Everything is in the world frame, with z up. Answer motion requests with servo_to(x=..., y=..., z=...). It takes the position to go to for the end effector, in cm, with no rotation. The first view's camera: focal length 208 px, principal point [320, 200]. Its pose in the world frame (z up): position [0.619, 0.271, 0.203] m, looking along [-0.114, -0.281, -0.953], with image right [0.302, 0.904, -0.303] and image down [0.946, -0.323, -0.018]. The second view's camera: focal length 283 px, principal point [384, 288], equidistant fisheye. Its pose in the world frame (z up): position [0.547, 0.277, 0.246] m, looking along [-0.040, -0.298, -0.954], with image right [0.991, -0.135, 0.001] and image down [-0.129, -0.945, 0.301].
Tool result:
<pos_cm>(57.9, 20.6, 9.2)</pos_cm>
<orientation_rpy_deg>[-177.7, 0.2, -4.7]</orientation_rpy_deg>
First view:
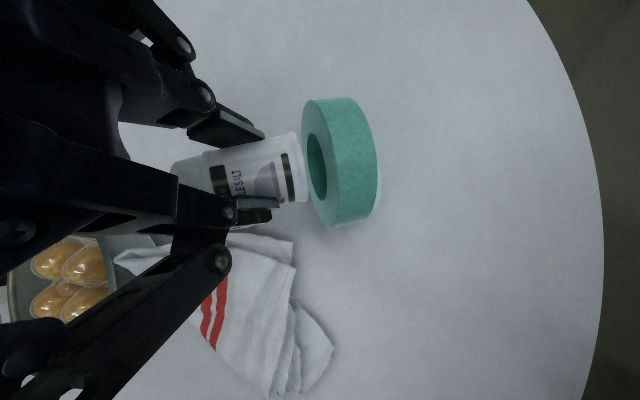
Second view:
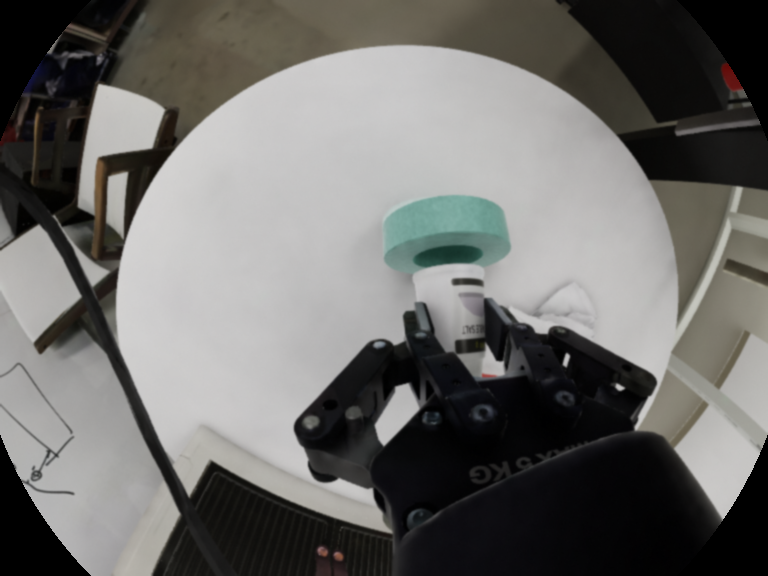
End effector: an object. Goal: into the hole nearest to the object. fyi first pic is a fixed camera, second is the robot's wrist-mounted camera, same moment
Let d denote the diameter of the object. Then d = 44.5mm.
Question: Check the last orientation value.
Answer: [-177.7, 0.2, -4.7]

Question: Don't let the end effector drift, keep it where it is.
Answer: servo_to(x=57.9, y=20.6, z=9.2)
